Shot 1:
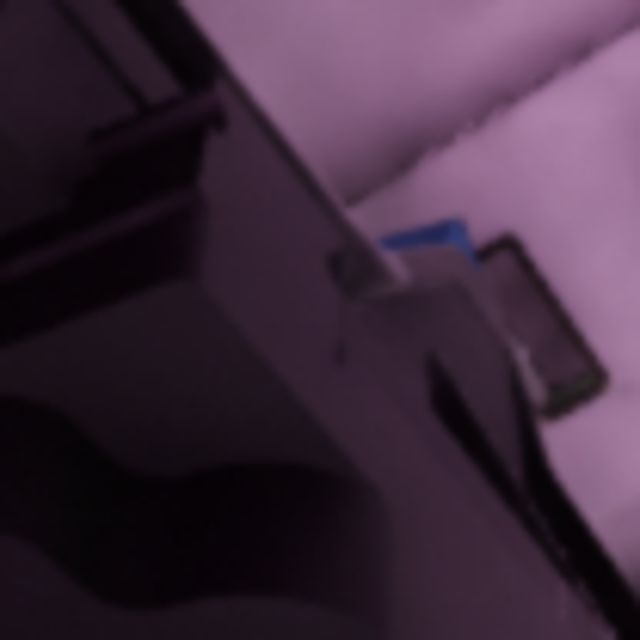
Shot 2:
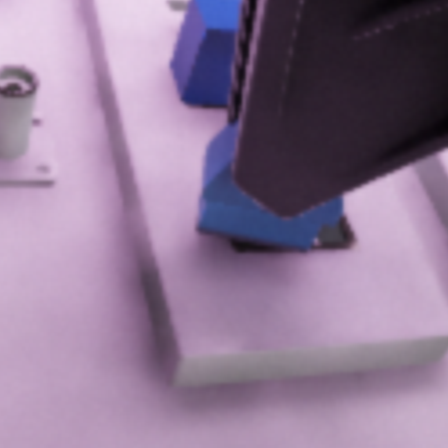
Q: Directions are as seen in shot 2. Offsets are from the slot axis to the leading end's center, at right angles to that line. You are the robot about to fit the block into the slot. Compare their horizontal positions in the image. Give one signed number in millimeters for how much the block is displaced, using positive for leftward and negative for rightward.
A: +5.3 mm
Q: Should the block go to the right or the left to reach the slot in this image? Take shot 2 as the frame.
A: The right
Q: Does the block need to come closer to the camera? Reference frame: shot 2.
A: No.
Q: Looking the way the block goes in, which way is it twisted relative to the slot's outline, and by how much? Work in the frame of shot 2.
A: Clockwise, 15°
